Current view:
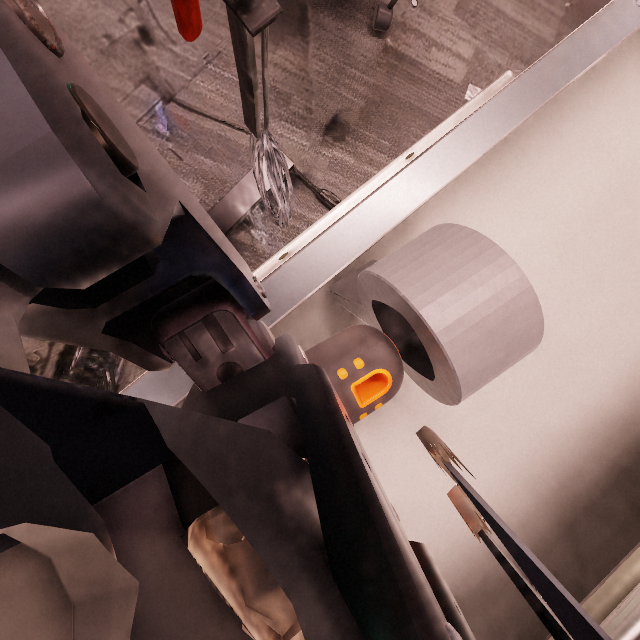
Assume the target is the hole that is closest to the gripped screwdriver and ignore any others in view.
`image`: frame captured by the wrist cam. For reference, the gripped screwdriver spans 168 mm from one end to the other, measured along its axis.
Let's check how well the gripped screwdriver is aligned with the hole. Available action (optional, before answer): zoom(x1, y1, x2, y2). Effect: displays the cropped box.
zoom(300, 260, 460, 420)
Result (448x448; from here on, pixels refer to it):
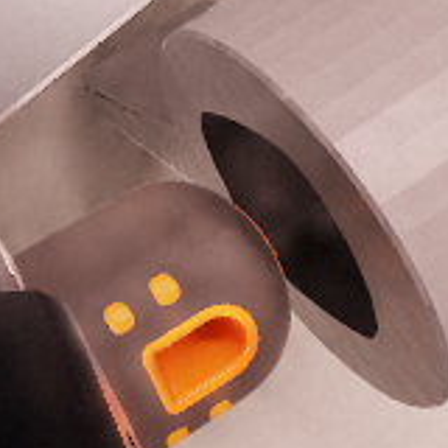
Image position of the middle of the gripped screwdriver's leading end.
[257, 243]
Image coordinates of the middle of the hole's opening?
[282, 221]
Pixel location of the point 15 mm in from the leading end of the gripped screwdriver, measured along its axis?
[170, 299]
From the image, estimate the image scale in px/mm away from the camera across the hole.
2.0
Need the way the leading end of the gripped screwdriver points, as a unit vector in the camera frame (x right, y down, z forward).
[0.85, -0.49, 0.21]
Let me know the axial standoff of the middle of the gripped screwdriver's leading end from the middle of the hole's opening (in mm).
3.8
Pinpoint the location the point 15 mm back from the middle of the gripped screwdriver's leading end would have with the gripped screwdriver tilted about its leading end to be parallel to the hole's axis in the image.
[169, 302]
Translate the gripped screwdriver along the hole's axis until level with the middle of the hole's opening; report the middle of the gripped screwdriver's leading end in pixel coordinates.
[280, 228]
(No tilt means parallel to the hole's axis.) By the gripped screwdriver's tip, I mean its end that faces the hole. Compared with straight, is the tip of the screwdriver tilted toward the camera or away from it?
The tip is tilted 6.7° away from the camera.
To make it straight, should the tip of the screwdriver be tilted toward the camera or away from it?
The tip should be tilted 6.7° toward the camera.
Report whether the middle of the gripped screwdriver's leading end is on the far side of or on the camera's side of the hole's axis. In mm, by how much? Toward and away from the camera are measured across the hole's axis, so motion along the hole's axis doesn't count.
3.1 mm to the far side
